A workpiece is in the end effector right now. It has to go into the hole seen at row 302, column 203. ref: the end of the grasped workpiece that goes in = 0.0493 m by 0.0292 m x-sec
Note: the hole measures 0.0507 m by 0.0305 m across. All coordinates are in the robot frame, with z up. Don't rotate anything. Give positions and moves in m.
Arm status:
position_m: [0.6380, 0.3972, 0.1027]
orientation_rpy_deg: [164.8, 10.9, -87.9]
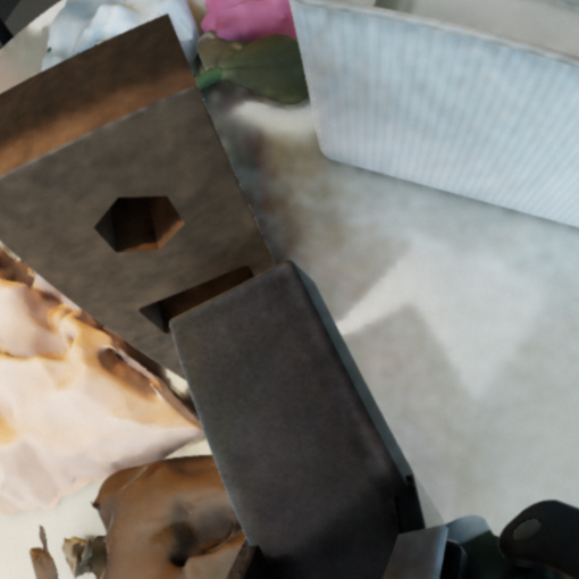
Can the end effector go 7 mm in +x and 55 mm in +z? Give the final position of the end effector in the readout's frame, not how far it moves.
[0.6450, 0.3972, 0.1577]
